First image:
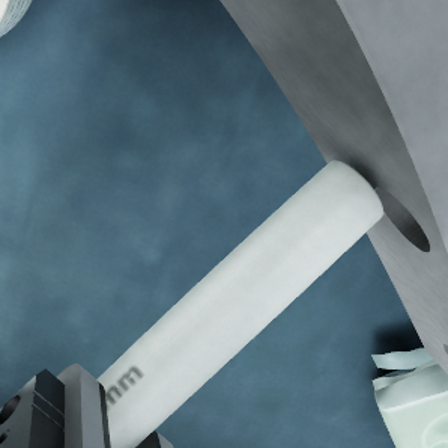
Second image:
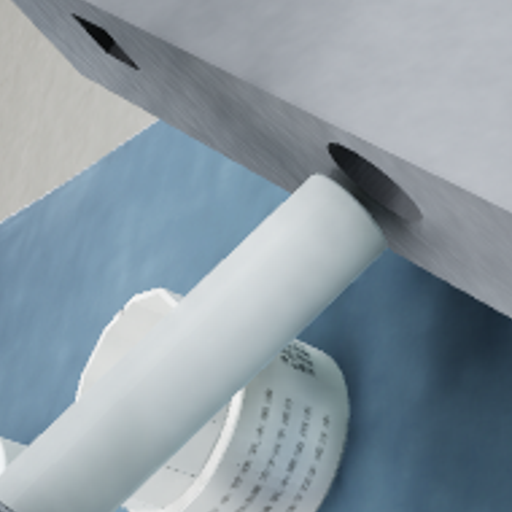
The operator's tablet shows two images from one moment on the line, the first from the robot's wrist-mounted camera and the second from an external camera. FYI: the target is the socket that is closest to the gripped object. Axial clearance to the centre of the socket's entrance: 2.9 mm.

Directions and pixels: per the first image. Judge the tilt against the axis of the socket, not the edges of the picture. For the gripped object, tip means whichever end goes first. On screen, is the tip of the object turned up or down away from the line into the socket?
up
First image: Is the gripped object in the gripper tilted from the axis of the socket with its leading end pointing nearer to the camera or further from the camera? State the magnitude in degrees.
7° further
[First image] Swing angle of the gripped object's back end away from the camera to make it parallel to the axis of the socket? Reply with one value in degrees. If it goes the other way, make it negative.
7
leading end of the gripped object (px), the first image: (357, 188)
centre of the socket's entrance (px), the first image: (402, 220)
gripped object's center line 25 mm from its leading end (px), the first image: (269, 269)
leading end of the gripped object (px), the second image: (351, 210)
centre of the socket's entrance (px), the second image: (374, 182)
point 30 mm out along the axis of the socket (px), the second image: (236, 351)
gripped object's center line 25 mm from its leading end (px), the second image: (227, 329)
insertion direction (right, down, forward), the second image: [0.64, -0.77, 0.06]
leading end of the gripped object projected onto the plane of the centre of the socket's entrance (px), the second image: (363, 195)
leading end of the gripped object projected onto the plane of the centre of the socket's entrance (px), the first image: (367, 179)
